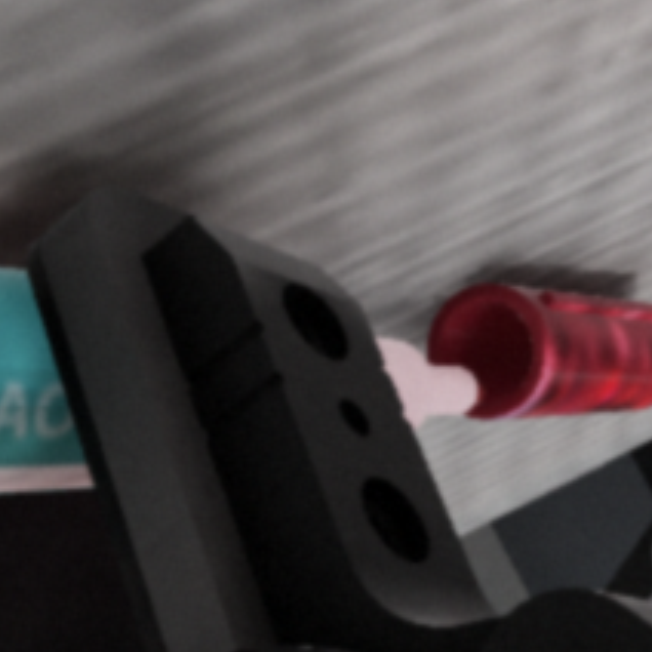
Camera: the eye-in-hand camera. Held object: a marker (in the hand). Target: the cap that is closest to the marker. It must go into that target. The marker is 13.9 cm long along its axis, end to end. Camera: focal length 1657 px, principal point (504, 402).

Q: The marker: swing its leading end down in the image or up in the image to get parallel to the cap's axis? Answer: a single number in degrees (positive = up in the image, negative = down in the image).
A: +1

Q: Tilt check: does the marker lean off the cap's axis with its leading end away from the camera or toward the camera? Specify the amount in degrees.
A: 0°

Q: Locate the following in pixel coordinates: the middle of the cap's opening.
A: (484, 351)

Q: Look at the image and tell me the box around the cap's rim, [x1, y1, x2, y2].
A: [439, 300, 530, 402]

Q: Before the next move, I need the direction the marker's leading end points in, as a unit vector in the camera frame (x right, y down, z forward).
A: [0.45, 0.00, 0.89]

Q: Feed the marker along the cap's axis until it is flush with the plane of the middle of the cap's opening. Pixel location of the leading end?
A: (486, 390)
